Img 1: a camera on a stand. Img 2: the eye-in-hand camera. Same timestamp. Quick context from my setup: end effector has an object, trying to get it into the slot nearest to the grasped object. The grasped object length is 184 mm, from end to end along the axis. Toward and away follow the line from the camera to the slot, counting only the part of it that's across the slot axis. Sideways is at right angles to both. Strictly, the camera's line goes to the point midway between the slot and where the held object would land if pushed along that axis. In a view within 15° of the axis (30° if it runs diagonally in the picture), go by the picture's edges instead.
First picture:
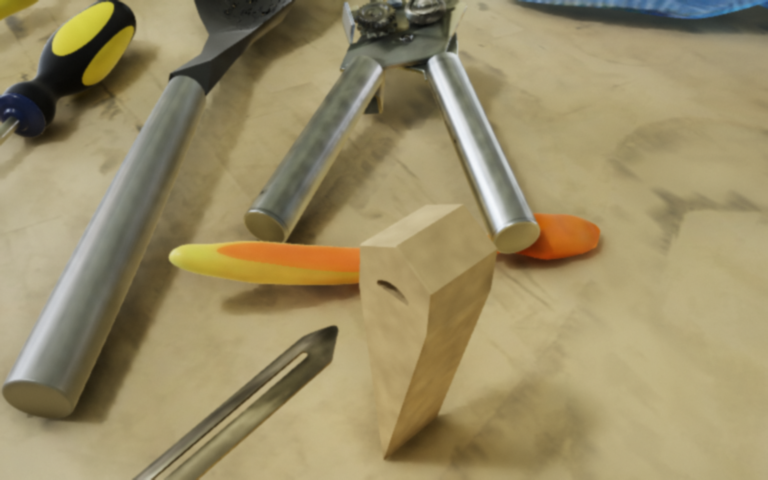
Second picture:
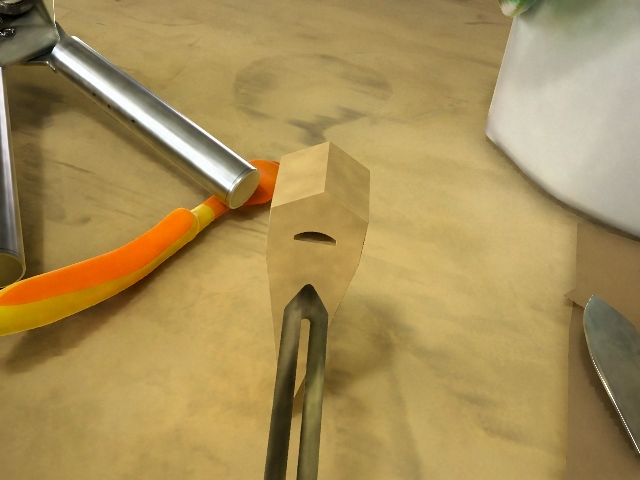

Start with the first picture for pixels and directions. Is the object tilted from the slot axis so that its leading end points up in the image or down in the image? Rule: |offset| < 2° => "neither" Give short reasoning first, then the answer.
Leading end at (337, 327)
30 mm back along its center line: (233, 418)
If it were straight, that would be at (227, 400)
The difference has a component of 19.8 px down in the image
At about 4.87 px/mm, that's 19.8 / 4.87 = 4.1 mm
Its tail end leans asin(4.1 / 30) = 8° that way, so its leading end points up in the image
=> up
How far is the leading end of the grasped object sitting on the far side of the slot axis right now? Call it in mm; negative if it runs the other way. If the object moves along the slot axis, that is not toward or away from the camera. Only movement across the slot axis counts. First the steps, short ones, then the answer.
The first picture: leading end at (337, 327), slot at (392, 290)
The second picture: leading end at (309, 284), slot at (315, 237)
Let g be the gap along the axis, d the offset away from the first picture's camera, and s the offset downward in the first picture
s ≈ 0.0 mm
In the first picture it looks 15.0 mm out along the axis: 0.85 g + 0.53 d = 15.0
In the second picture it looks -0.2 mm across the axis (right is positive): -0.62 d + 0.78 s = -0.2
Solving: g = 17.4 mm, d = 0.3 mm
=> 0.3
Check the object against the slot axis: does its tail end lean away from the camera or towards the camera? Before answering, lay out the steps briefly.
If it were straight, the object would be seen about 63° from end-on
It's seen about 73° from end-on
Its tail end leans 73 - 63 = 10° away from the camera, so its leading end points towards the camera
=> away
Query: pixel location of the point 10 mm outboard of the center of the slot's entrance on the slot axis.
(362, 310)
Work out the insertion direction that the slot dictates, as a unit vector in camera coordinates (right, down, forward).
[0.71, -0.43, 0.55]
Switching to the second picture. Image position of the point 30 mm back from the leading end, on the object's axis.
(295, 405)
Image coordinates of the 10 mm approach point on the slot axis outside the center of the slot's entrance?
(312, 263)
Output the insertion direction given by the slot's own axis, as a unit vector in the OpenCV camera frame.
[0.06, -0.60, 0.80]
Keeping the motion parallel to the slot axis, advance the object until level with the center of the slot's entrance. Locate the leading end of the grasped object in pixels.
(314, 238)
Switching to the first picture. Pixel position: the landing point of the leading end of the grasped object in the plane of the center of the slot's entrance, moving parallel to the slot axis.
(392, 290)
